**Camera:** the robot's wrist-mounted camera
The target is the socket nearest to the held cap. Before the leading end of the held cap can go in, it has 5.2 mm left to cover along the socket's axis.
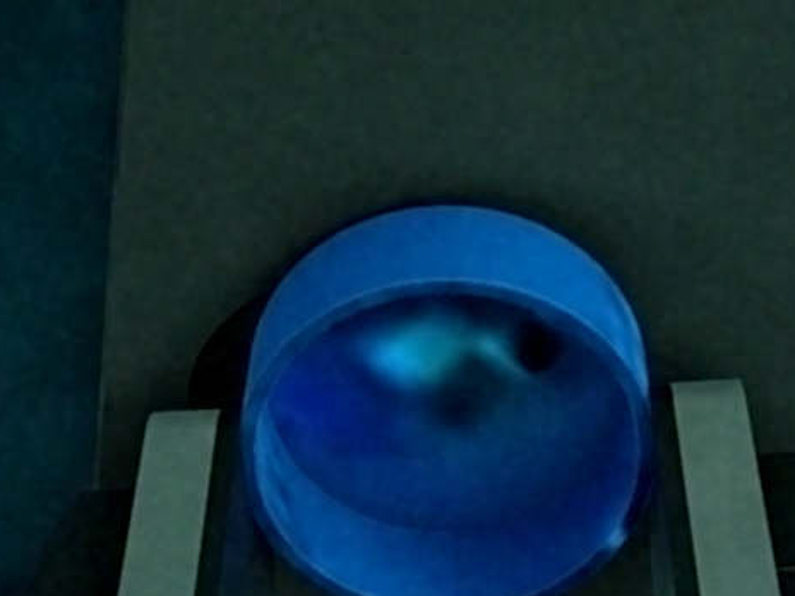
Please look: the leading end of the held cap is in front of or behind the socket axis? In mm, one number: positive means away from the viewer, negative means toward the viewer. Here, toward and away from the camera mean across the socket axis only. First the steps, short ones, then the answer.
Leading end at (447, 376), socket at (389, 416)
Gap along the axis ≈ 5.2 mm
Pushed straight in, it lands at (449, 328)
Its miss has a component of 90.3 px toward the viewer
Scale that way ≈ 8.96 px/mm
Offset = 90.3 / 8.96 = 10.1 mm
=> -10.1
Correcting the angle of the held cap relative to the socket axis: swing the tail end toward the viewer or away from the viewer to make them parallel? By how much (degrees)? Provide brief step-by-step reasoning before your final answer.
If it were straight, the held cap would be seen about 45° from end-on
It's seen about 33° from end-on
Its tail end leans 45 - 33 = 12° toward the viewer, so its leading end points away from the viewer
=> 12° away
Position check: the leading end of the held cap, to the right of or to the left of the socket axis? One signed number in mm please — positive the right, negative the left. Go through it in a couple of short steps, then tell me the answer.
Leading end at (447, 376), socket at (389, 416)
Gap along the axis ≈ 5.2 mm
Pushed straight in, it lands at (449, 328)
Its miss has a component of 55.2 px to the right
Scale that way ≈ 12.58 px/mm
Offset = 55.2 / 12.58 = 4.4 mm
=> +4.4
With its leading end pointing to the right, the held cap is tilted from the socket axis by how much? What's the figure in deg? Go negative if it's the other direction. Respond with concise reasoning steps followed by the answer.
Leading end at (447, 376)
10 mm back along its center line: (447, 453)
If it were straight, that would be at (444, 474)
The difference has a component of 1.7 px to the right
At about 13.84 px/mm, that's 1.7 / 13.84 = 0.1 mm
Its tail end leans asin(0.1 / 10) = 1° that way, so its leading end points to the left
=> -1
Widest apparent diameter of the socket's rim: 405 px
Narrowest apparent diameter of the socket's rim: 283 px
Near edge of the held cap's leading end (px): (456, 203)
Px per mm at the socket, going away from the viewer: 8.6
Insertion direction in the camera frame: [0.01, -0.62, 0.79]
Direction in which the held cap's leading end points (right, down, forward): [-0.01, -0.44, 0.90]
